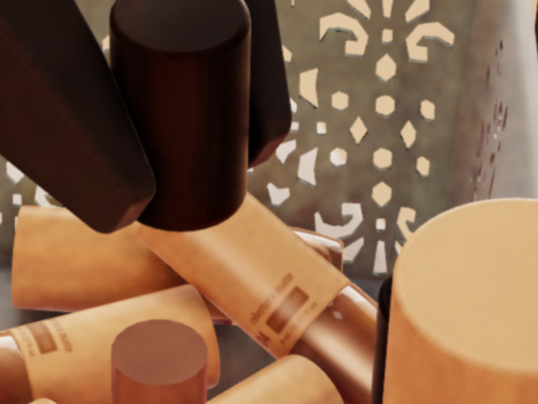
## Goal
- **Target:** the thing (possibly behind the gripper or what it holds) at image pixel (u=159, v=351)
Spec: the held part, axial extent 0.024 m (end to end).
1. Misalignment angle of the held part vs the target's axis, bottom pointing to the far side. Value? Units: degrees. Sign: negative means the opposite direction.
0.5
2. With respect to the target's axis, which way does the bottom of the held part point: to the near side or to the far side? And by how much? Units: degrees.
far side, 0.5°
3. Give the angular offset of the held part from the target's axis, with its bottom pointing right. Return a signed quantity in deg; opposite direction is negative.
-0.4
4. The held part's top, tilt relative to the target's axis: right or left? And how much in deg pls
right, 0.4°
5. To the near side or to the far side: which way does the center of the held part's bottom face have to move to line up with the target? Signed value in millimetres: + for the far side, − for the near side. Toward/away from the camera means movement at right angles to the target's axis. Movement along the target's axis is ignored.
-1.6
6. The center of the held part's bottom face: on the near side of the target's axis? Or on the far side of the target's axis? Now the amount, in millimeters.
far side, 1.6 mm
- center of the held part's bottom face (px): (179,190)
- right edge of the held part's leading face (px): (246,192)
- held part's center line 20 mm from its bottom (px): (183,43)
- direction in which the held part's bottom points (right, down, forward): [-0.01, 0.77, 0.64]
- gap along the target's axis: 22.4 mm
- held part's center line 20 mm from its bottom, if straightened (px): (181,42)
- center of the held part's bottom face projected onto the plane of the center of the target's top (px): (176,342)
